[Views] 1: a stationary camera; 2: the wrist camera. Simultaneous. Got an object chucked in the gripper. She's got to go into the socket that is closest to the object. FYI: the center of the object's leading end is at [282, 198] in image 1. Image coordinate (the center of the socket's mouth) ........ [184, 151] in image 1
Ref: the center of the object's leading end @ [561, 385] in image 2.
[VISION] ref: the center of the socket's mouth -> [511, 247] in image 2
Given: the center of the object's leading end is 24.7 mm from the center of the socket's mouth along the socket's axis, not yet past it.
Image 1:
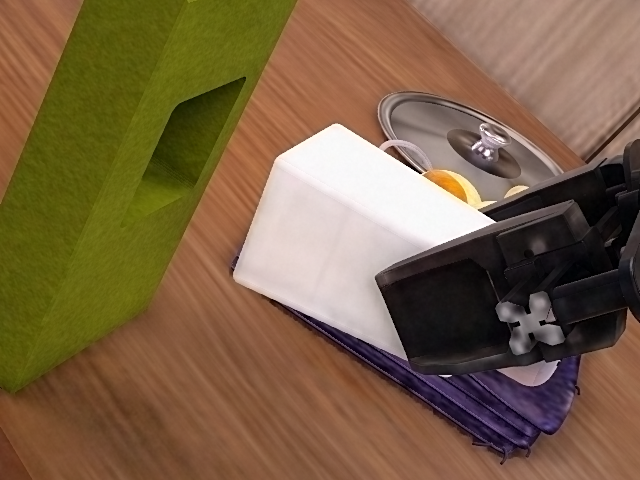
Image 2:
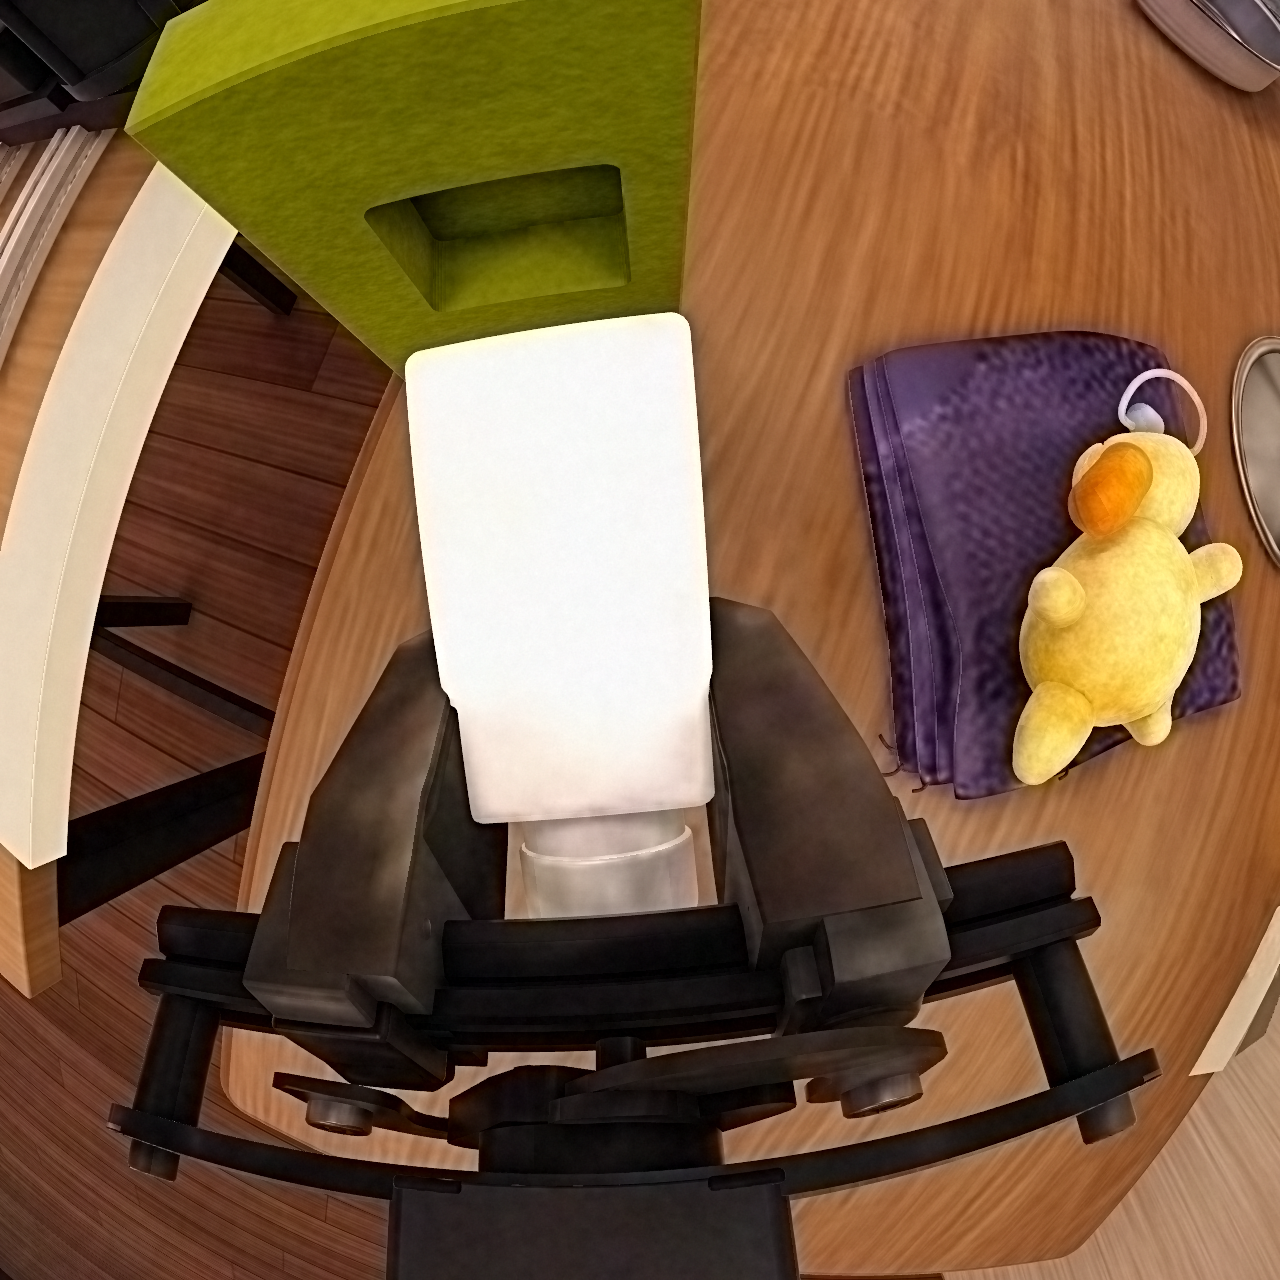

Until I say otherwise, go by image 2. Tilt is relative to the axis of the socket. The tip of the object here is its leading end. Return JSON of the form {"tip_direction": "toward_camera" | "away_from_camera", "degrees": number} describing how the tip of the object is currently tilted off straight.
{"tip_direction": "away_from_camera", "degrees": 6}
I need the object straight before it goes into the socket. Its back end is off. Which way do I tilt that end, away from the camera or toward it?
Away from the camera.
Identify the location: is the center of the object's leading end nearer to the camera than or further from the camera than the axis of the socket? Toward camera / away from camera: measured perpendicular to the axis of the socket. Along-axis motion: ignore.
nearer
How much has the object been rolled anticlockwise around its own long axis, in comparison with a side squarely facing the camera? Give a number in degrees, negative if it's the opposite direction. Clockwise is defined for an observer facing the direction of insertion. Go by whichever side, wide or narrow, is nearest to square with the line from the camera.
7
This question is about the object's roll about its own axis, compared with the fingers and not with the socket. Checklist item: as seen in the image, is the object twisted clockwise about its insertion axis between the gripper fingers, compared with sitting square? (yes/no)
No
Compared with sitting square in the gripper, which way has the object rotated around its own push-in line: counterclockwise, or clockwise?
It has rotated counterclockwise, by 2 degrees.
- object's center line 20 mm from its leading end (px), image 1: [356, 238]
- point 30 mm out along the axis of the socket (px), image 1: [287, 222]
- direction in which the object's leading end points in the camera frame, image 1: [-0.85, -0.46, 0.24]
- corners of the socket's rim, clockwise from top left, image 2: [358, 210], [621, 162], [631, 285], [436, 314]
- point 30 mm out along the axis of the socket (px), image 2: [520, 428]
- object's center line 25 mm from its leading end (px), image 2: [576, 560]
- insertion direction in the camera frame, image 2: [-0.09, -1.00, -0.03]
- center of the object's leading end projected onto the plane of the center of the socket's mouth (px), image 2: [552, 237]
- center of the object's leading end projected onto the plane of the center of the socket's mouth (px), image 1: [199, 141]
